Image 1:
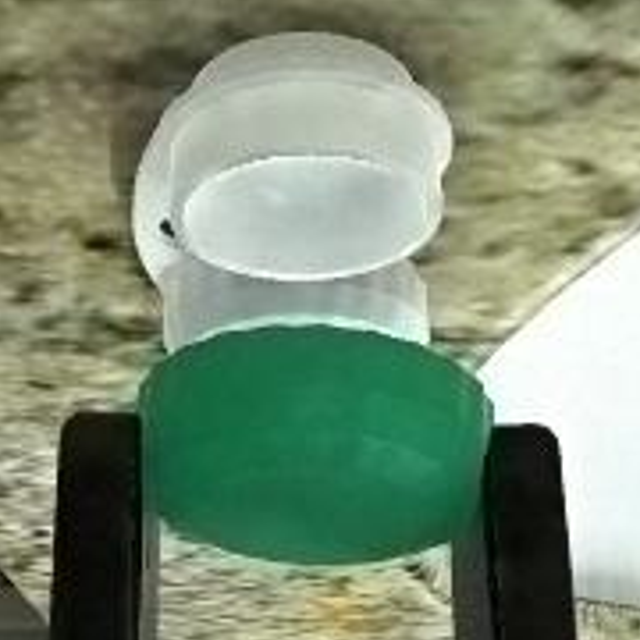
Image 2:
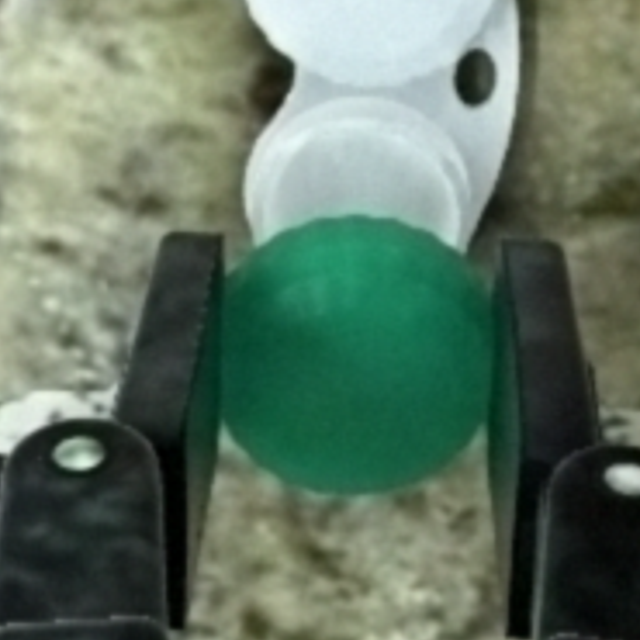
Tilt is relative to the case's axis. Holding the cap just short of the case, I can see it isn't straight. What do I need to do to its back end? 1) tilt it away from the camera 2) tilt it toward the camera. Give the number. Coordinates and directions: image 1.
1

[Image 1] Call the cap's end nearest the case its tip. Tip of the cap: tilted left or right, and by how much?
Right by 4.1°

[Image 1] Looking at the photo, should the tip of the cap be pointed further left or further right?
It should be pointed further left.

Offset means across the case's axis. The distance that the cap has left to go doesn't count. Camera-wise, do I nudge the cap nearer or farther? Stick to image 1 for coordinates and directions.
farther

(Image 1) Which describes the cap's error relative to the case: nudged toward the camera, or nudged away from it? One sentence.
It's nudged toward the camera.
